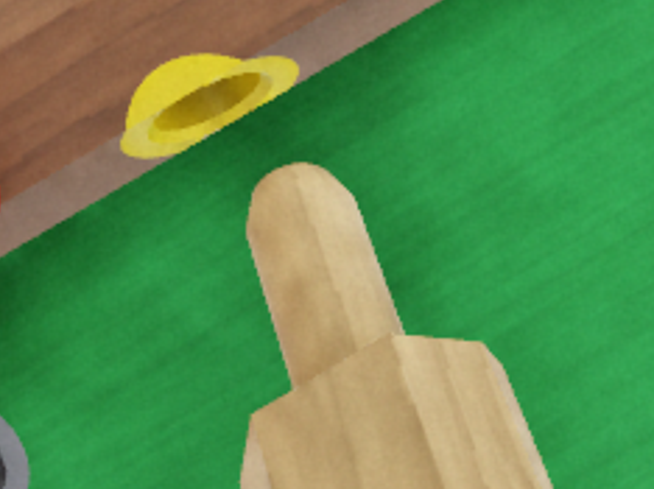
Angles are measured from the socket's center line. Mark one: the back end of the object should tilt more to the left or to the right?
right
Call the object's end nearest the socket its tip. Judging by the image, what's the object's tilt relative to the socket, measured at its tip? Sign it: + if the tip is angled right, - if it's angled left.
5°
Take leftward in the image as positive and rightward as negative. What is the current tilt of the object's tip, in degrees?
-5°
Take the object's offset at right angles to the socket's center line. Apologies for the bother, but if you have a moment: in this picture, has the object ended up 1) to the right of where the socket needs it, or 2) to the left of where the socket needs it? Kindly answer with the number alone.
1
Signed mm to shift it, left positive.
2.7 mm
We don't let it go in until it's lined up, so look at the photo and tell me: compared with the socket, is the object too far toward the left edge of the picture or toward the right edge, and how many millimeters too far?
Toward the right edge, 2.7 mm
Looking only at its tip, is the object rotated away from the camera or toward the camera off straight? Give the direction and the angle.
Away from the camera, 31°
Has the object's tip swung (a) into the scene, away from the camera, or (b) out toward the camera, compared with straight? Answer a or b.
a
